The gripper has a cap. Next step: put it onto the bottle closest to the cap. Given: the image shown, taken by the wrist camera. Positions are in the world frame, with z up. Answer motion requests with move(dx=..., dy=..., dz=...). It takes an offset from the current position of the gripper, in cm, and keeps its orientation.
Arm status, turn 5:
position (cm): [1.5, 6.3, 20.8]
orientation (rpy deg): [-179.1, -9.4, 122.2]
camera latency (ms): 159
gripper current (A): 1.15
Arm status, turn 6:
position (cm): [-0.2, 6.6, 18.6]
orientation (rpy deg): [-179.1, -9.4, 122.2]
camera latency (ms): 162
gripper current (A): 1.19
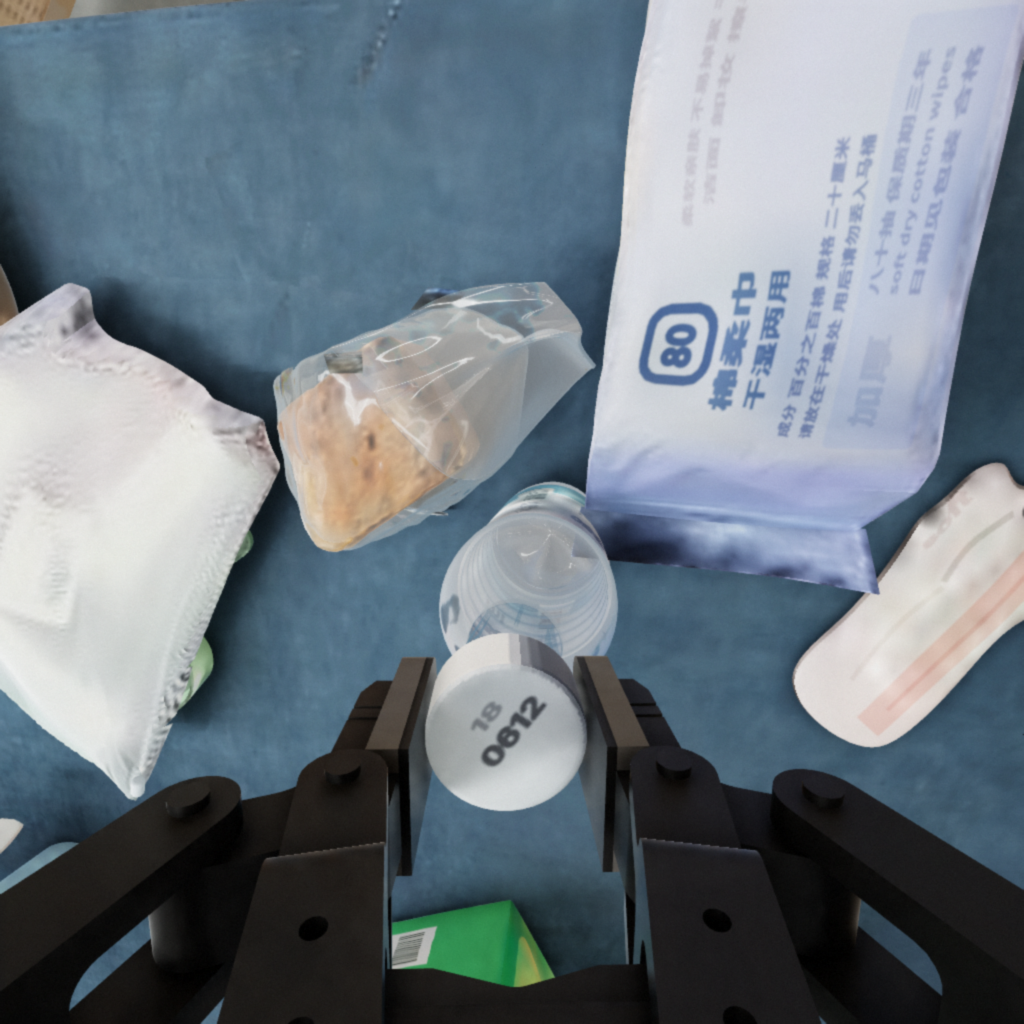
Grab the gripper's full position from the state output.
[-0.2, 6.6, 18.6]

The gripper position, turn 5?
[1.5, 6.3, 20.8]

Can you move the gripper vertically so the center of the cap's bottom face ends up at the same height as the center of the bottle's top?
move(dx=0.0, dy=0.0, dz=-2.1)

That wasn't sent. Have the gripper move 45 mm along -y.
move(dx=0.0, dy=-4.5, dz=0.0)
